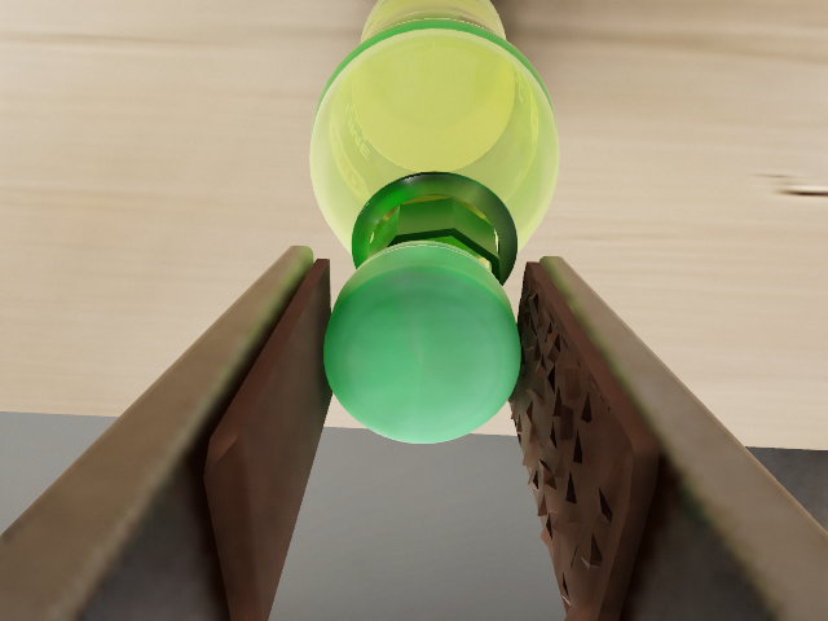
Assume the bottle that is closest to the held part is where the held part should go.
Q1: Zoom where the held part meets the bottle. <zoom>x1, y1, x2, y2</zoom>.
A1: <zoom>270, 170, 580, 480</zoom>
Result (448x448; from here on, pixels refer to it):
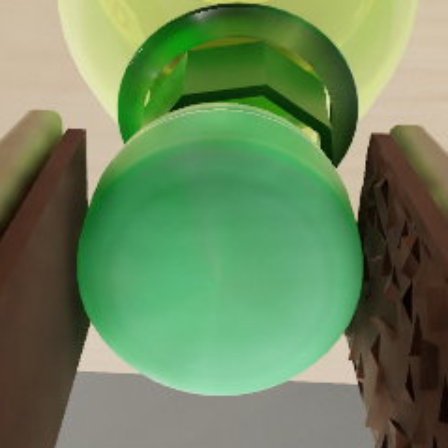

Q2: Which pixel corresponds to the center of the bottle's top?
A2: x=238, y=173

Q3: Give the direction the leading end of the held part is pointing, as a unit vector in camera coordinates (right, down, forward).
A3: [0.03, -0.39, 0.92]

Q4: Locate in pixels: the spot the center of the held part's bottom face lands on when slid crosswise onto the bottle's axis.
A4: x=238, y=199

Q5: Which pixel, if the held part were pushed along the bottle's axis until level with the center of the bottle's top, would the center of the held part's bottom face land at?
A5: x=221, y=195

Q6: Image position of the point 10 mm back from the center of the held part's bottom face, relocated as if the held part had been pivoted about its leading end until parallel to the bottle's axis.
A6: x=219, y=277

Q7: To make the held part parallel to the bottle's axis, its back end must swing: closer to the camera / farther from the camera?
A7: Farther

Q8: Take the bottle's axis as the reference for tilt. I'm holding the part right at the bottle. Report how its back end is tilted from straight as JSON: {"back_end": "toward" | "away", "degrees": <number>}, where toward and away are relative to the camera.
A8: {"back_end": "toward", "degrees": 13}

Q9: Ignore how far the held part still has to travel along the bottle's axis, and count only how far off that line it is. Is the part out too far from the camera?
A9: Yes
